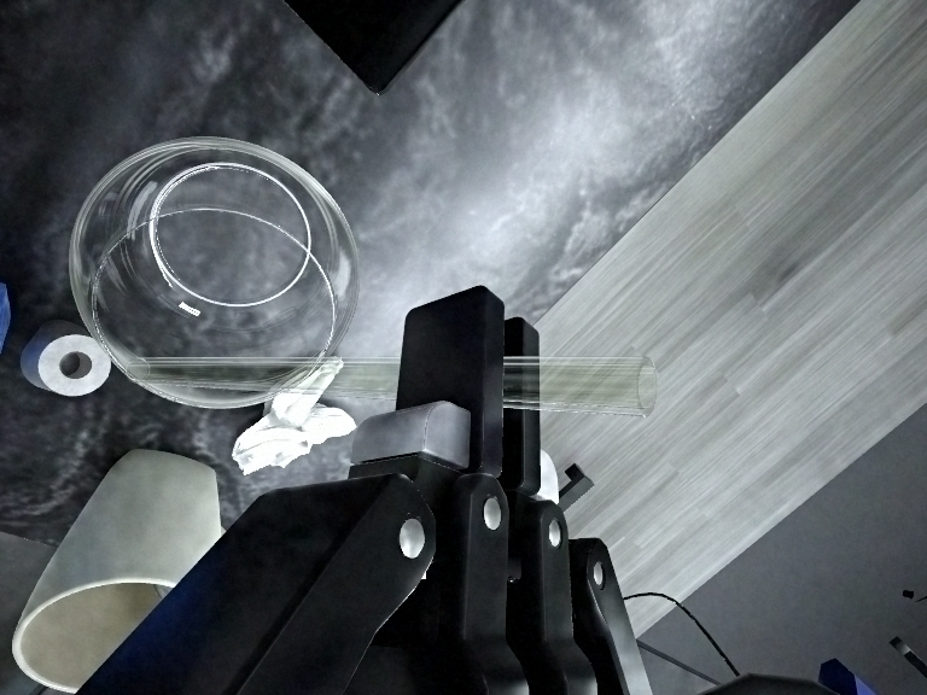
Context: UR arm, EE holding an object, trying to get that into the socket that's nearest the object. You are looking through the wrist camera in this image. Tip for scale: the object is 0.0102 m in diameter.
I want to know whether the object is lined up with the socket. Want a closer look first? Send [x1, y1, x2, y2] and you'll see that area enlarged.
[20, 310, 180, 470]
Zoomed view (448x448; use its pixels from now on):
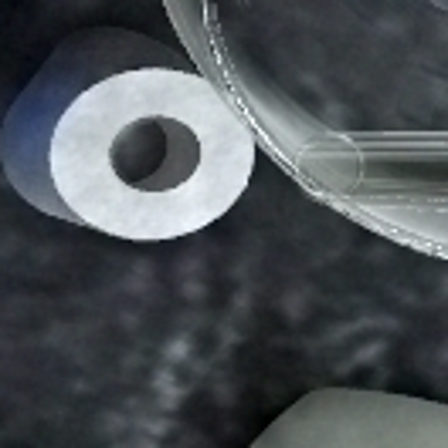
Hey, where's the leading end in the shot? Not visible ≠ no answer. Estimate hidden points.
[328, 168]
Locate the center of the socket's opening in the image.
[156, 154]
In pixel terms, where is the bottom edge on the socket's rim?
[144, 191]
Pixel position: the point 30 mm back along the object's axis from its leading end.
[420, 171]
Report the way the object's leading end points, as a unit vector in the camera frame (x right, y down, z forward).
[-0.78, 0.01, 0.62]
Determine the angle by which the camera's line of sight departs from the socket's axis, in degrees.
16.1 degrees
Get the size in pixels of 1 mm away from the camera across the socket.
6.6
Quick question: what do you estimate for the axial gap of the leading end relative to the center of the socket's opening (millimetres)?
74.4 mm
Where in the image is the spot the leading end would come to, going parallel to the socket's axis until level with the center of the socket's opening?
[159, 136]
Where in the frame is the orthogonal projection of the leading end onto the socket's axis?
[325, 189]
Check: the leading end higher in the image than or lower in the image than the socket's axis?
higher
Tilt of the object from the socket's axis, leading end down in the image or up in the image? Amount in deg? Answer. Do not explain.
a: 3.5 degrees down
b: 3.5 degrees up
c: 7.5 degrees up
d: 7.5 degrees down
a
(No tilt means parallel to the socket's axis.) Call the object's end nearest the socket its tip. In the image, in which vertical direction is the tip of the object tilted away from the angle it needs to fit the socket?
Down
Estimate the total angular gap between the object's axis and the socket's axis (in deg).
3.6 degrees
